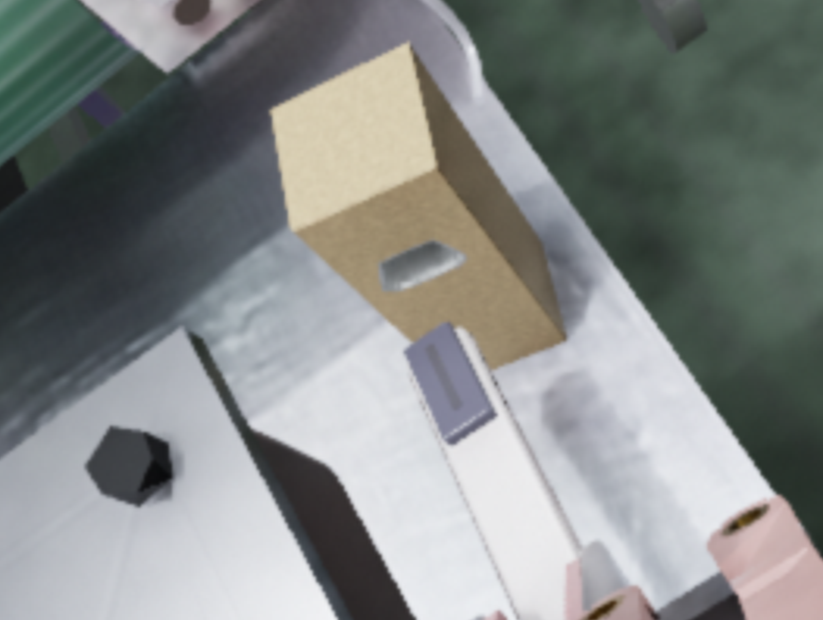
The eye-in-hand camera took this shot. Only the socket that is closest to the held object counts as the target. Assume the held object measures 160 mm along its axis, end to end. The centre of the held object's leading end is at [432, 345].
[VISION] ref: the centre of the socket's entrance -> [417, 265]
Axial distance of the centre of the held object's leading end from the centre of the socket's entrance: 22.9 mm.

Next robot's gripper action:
Swing the held object's rear end 10 deg left and 14 deg away from the camera, pivoting on its leading end. Move the held object 3.0 mm away from the camera. Then push it straight in.
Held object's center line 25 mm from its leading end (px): [471, 426]
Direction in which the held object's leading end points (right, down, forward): [-0.36, -0.76, 0.55]
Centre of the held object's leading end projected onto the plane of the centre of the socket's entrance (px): [414, 258]
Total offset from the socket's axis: 3.0 mm
